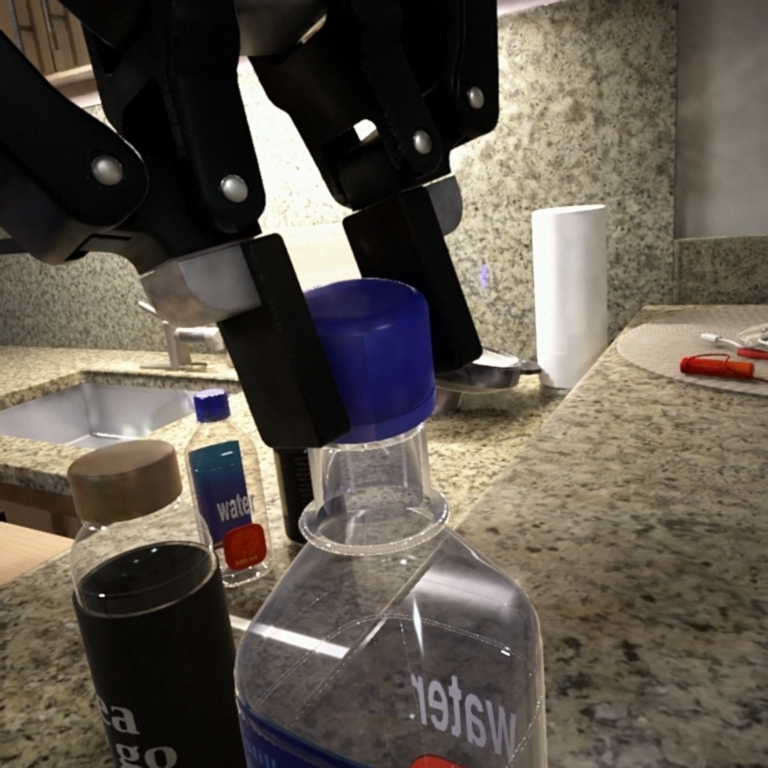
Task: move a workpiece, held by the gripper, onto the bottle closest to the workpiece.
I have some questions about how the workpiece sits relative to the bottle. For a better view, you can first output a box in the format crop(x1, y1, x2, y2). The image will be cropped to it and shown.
crop(240, 210, 530, 500)
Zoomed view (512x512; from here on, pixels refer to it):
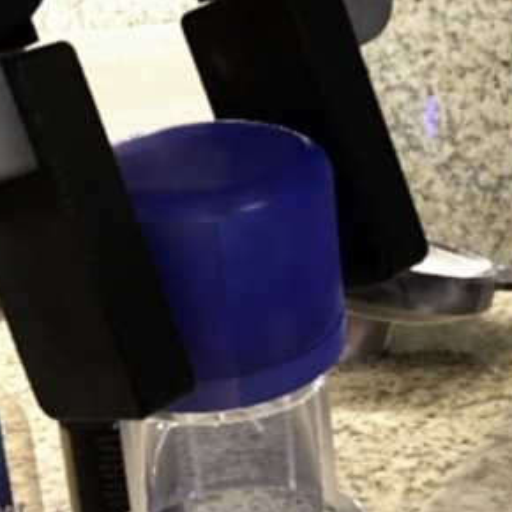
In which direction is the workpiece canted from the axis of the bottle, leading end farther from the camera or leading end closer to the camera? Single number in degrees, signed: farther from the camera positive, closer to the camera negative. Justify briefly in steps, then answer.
If it were straight, the workpiece would be seen about 73° from end-on
It's seen about 62° from end-on
Its upper end leans 73 - 62 = 11° closer to the camera, so its leading end points farther from the camera
Answer: 11
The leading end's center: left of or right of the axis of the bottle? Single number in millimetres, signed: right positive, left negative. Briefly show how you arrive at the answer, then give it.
Leading end at (216, 345), bottle at (222, 388)
Gap along the axis ≈ 5.4 mm
Pushed straight on, it lands at (221, 389)
Its miss has a component of 1.5 px left
Scale that way ≈ 8.44 px/mm
Offset = 1.5 / 8.44 = 0.2 mm
Answer: -0.2
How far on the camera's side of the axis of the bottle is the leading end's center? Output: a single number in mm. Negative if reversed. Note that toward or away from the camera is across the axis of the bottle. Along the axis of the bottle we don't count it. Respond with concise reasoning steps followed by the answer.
Leading end at (216, 345), bottle at (222, 388)
Gap along the axis ≈ 5.4 mm
Pushed straight on, it lands at (221, 389)
Its miss has a component of 0.9 px closer to the camera
Scale that way ≈ 2.82 px/mm
Offset = 0.9 / 2.82 = 0.3 mm
Answer: 0.3
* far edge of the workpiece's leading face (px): (209, 290)
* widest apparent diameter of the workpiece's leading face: 263 px
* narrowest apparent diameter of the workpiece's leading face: 123 px
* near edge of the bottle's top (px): (226, 427)
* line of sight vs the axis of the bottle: 71°
